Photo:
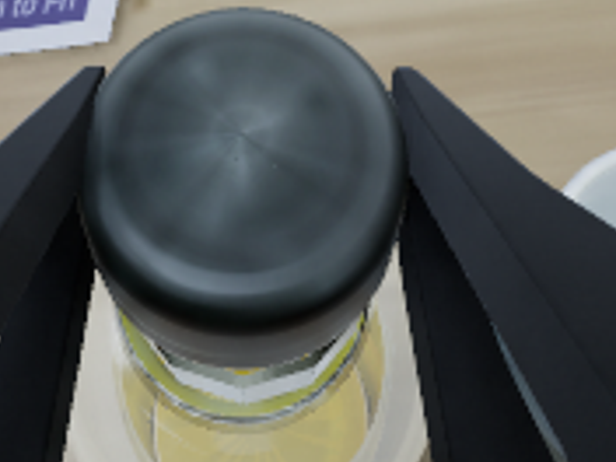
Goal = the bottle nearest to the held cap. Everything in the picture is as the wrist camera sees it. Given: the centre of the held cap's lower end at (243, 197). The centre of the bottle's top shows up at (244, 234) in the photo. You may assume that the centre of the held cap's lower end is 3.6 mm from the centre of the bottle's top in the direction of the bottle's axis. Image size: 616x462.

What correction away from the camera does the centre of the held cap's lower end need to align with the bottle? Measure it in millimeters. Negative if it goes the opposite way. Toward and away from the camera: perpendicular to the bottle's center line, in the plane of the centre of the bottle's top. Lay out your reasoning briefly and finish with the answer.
Leading end at (243, 197), bottle at (244, 234)
Gap along the axis ≈ 3.6 mm
Pushed straight on, it lands at (243, 205)
Its miss has a component of 28.6 px further from the camera
Scale that way ≈ 7.52 px/mm
Offset = 28.6 / 7.52 = 3.8 mm
Answer: -3.8

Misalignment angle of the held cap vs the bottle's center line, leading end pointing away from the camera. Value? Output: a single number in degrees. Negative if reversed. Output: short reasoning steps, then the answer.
If it were straight, the held cap would be seen about 18° from end-on
It's seen about 23° from end-on
Its upper end leans 23 - 18 = 5° further from the camera, so its leading end points nearer to the camera
Answer: -5
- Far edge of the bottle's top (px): (234, 109)
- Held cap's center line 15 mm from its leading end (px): (242, 146)
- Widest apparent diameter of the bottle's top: 277 px
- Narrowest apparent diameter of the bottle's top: 259 px
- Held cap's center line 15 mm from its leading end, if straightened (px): (239, 157)
